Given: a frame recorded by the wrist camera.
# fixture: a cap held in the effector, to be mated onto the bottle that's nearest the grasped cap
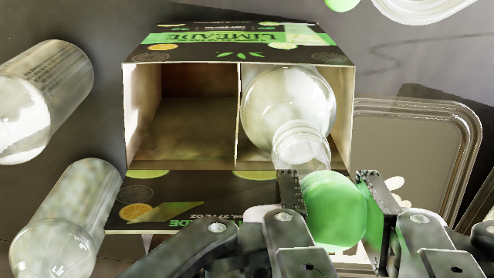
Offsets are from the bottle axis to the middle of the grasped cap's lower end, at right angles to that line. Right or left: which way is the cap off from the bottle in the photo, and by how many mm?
Right, 3.2 mm
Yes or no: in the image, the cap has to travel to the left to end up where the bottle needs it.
Yes
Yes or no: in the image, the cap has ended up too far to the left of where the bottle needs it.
No
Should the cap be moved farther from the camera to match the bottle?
No
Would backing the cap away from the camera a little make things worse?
Yes
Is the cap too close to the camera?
No.
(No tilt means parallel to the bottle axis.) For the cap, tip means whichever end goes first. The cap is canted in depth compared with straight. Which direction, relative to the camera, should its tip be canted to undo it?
Toward the camera
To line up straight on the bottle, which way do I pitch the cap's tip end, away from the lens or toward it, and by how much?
Toward the lens, 15°
